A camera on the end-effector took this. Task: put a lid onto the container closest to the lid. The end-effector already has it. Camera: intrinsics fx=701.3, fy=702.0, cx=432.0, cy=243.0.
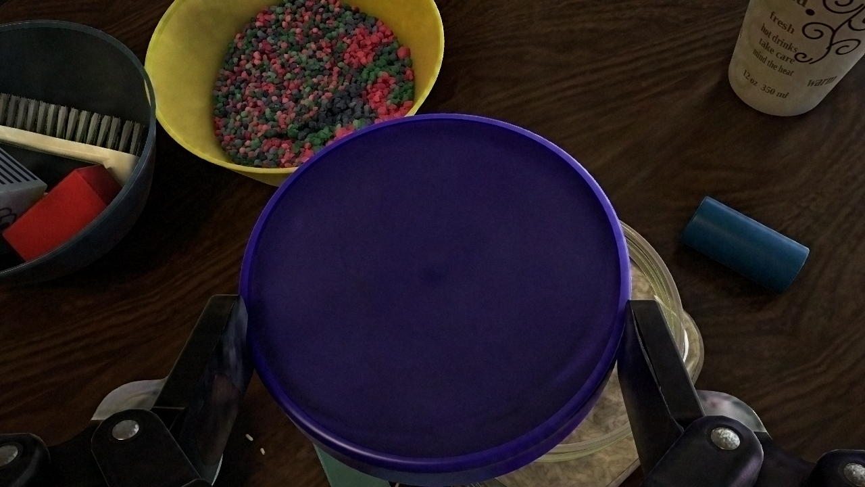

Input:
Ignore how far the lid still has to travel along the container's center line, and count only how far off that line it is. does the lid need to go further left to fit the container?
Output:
no
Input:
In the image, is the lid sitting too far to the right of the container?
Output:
No
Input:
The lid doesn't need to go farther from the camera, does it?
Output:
Yes, it does.
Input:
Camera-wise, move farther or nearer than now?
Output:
Farther
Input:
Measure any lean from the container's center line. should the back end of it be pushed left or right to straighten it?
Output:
right
